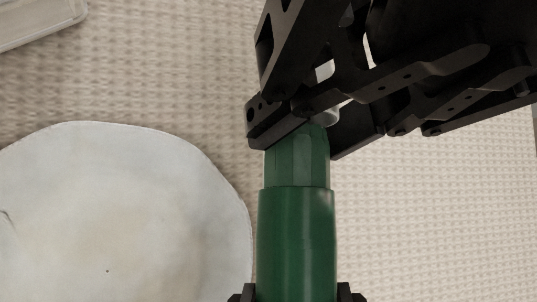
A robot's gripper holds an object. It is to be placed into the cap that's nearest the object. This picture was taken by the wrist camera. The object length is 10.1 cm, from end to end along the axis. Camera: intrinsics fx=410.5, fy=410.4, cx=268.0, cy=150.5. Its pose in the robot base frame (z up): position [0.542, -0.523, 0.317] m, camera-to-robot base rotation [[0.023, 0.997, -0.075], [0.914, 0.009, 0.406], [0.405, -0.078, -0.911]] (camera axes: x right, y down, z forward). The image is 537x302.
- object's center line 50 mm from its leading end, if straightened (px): [296, 230]
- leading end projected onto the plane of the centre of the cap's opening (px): [295, 122]

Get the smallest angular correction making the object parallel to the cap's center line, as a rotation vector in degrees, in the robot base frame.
[0, 0, 0]
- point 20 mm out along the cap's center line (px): [299, 159]
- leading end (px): [296, 129]

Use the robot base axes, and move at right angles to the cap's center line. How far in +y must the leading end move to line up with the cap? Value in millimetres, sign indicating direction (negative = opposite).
0
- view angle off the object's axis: 74°

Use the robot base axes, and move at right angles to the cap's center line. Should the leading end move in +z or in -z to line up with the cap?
+z

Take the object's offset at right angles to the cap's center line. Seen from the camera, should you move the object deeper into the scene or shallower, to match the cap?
Shallower

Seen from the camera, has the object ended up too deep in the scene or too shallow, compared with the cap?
Too deep
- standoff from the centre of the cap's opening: 3 mm

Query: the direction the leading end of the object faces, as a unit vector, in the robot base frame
[-0.99, 0.09, -0.12]
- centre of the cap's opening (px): [299, 120]
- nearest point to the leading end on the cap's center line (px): [299, 126]
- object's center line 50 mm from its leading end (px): [296, 230]

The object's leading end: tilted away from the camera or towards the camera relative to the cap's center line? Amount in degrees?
0°
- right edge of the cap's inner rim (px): [335, 119]
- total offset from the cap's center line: 4 mm
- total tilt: 0°
